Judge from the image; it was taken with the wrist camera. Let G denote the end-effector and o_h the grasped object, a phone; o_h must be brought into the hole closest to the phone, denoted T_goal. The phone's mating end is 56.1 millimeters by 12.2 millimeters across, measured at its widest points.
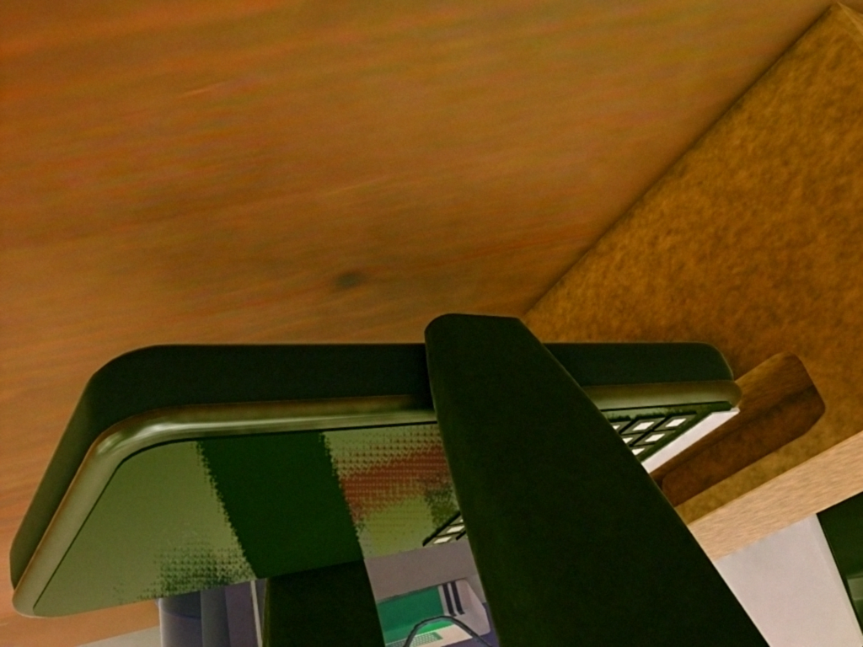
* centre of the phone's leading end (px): (649, 438)
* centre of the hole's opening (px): (688, 455)
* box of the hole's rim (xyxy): [589, 357, 820, 537]
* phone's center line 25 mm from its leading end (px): (545, 451)
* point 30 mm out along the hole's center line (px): (568, 457)
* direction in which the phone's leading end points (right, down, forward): [0.86, -0.01, 0.51]
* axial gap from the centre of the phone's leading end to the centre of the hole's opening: 7.0 mm
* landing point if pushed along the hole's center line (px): (675, 438)
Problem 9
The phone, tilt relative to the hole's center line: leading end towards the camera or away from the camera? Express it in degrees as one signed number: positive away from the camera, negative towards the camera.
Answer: -1
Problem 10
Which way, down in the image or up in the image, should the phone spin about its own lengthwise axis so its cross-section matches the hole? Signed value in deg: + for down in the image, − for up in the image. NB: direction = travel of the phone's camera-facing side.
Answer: 1
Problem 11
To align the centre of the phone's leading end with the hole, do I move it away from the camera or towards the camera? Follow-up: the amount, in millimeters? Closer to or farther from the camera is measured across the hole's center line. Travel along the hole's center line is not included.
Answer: 3.1 mm towards
